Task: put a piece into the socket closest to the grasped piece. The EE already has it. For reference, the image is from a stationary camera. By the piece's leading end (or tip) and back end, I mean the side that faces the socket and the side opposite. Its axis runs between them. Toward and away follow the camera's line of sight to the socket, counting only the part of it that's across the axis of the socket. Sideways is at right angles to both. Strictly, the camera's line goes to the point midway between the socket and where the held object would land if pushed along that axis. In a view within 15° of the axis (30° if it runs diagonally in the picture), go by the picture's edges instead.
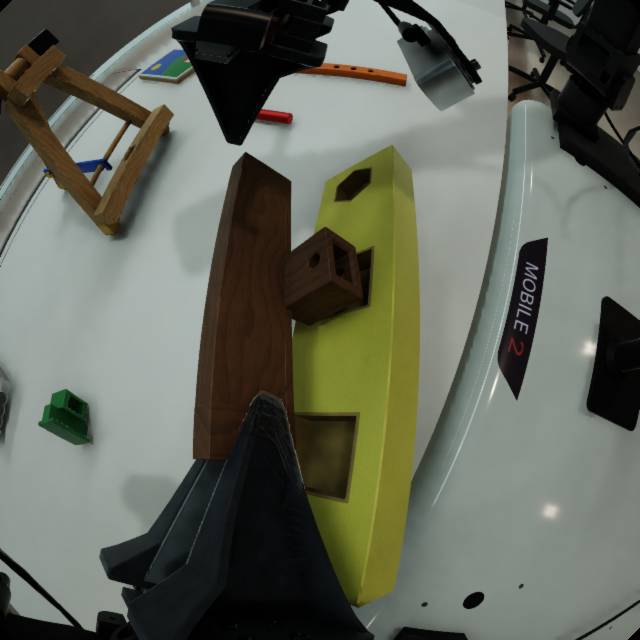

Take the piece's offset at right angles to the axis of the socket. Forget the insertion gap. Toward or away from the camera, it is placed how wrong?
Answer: Too much toward the camera
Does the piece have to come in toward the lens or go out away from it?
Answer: out
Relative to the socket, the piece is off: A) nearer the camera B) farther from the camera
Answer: A
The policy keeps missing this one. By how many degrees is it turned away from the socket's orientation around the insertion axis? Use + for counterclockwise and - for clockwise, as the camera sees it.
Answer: 9°
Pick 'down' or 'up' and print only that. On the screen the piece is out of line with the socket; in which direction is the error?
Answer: down
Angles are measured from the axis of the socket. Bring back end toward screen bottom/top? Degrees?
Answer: Toward screen top, 7°
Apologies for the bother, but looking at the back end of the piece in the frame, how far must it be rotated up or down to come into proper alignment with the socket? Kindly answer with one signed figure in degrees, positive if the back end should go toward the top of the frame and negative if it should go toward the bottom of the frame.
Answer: +7°
